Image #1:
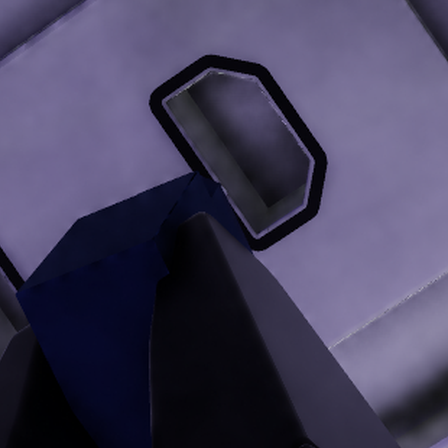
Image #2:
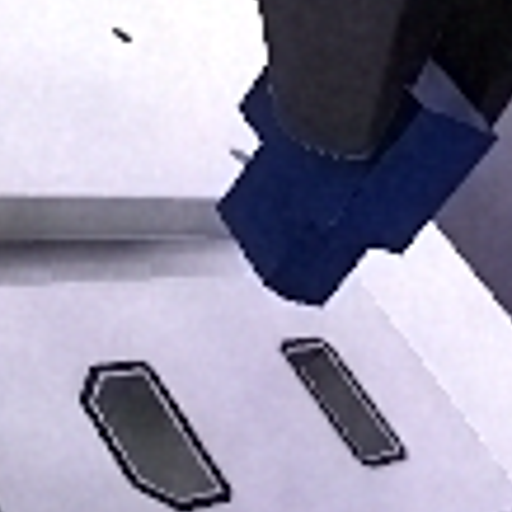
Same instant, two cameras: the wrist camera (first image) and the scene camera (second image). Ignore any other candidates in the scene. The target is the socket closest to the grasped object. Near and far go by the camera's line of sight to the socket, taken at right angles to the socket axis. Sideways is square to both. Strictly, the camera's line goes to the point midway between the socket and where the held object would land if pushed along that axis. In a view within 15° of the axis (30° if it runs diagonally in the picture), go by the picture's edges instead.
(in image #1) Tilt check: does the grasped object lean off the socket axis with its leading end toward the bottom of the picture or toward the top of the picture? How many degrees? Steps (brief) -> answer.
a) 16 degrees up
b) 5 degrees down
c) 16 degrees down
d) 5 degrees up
Leading end at (210, 256)
20 mm back along its center line: (161, 351)
If it were straight, that would be at (172, 329)
The difference has a component of 23.4 px toward the bottom of the picture
At about 12.11 px/mm, that's 23.4 / 12.11 = 1.9 mm
Its tail end leans asin(1.9 / 20) = 5° that way, so its leading end points toward the top of the picture
Answer: d
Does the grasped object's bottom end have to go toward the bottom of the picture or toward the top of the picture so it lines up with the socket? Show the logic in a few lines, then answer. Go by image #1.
Leading end at (210, 256), socket at (246, 144)
Gap along the axis ≈ 27.0 mm
Pushed straight in, it lands at (246, 188)
Its miss has a component of 43.3 px toward the bottom of the picture
Scale that way ≈ 8.54 px/mm
Offset = 43.3 / 8.54 = 5.1 mm
Answer: Up
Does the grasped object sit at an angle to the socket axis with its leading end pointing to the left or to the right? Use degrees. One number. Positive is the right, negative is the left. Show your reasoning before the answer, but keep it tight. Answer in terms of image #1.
Leading end at (210, 256)
20 mm back along its center line: (161, 351)
If it were straight, that would be at (172, 329)
The difference has a component of 11.6 px to the left
At about 12.2 px/mm, that's 11.6 / 12.2 = 1.0 mm
Its tail end leans asin(1.0 / 20) = 3° that way, so its leading end points to the right
Answer: 3
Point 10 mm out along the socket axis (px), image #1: (234, 164)
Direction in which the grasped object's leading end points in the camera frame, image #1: [0.15, -0.17, 0.97]
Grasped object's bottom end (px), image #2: (264, 251)
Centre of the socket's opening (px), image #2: (149, 434)
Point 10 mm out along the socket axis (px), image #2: (189, 381)
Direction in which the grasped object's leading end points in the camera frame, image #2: [-0.55, 0.67, 0.49]
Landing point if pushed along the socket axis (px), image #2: (151, 405)
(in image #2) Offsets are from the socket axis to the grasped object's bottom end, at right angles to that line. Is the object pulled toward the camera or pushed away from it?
pushed
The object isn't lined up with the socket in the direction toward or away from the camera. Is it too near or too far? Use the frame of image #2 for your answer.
Too far
